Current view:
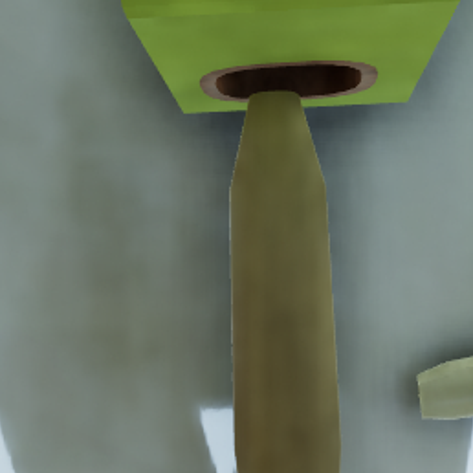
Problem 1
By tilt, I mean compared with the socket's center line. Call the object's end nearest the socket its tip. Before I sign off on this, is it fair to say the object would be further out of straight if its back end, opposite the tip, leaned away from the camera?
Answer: No

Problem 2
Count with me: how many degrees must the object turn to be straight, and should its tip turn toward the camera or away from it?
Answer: 4 degrees, toward the camera.

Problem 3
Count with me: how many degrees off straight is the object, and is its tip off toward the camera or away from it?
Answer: 4 degrees, away from the camera.

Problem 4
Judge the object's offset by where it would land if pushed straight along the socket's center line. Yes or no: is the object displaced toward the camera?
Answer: Yes

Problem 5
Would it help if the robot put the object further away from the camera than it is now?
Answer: Yes

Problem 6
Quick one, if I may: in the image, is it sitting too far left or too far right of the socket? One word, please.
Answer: left

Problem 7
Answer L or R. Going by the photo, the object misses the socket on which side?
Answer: L

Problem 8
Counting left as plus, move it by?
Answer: -1.5 mm
